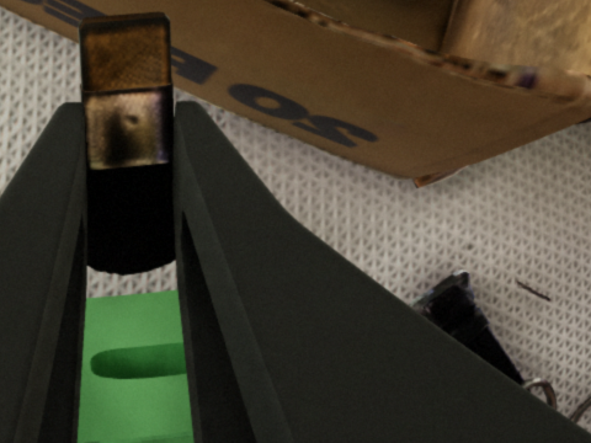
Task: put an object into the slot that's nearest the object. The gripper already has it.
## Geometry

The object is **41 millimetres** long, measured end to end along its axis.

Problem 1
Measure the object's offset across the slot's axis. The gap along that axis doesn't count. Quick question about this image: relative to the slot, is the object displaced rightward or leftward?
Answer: It's displaced leftward.
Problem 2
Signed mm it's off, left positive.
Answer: 4 mm
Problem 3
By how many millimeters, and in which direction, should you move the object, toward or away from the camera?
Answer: 6 mm away from the camera
